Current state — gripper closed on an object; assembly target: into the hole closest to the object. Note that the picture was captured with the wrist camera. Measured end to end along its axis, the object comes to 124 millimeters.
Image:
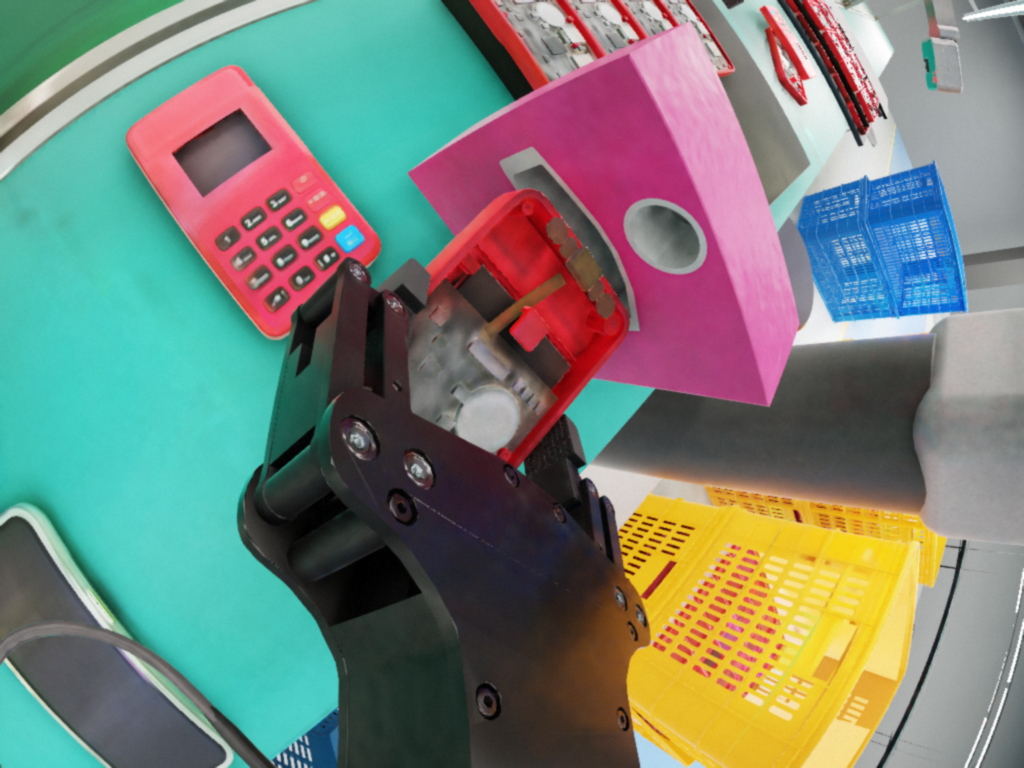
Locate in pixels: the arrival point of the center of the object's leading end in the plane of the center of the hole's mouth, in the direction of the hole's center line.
[592, 245]
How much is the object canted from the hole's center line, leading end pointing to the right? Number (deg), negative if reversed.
1
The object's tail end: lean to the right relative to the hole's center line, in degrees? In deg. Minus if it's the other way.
-1
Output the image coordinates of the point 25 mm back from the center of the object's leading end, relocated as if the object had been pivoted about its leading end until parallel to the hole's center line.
[538, 308]
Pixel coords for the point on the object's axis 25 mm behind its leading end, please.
[532, 313]
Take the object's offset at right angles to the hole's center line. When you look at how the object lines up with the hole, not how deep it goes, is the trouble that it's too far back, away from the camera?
No
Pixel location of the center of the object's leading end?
[582, 256]
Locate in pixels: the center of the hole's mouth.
[582, 247]
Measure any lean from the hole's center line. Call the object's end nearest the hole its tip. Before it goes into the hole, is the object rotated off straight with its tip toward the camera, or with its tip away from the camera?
It's rotated with its tip toward the camera.
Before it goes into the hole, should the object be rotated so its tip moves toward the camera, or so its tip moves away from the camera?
It should be rotated so its tip moves away from the camera.
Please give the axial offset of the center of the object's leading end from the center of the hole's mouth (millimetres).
6.3
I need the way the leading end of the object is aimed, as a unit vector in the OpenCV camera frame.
[0.64, -0.76, 0.12]
